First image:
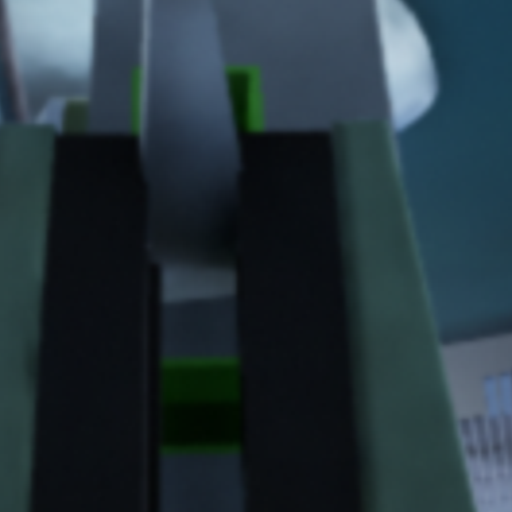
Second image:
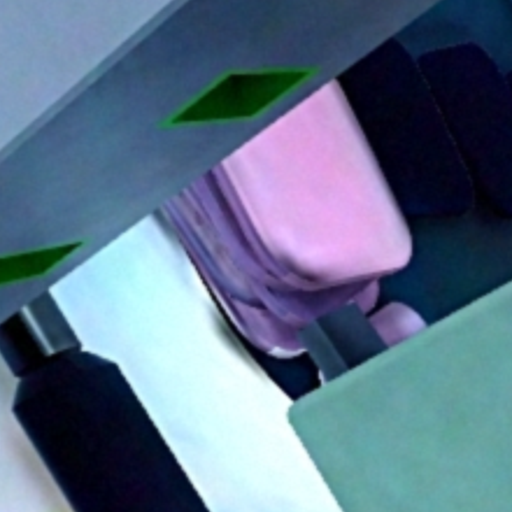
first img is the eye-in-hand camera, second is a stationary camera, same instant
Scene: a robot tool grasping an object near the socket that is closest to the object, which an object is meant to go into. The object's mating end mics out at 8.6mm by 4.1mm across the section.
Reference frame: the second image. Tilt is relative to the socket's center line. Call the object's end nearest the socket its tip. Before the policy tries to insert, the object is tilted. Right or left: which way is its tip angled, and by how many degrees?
Left, 5 degrees
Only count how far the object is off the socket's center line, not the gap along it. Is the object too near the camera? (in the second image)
No
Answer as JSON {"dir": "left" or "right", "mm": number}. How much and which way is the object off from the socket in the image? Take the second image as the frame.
{"dir": "left", "mm": 3.9}
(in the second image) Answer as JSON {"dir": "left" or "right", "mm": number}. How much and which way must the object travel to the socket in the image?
{"dir": "right", "mm": 3.9}
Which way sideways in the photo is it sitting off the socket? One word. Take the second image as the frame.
left
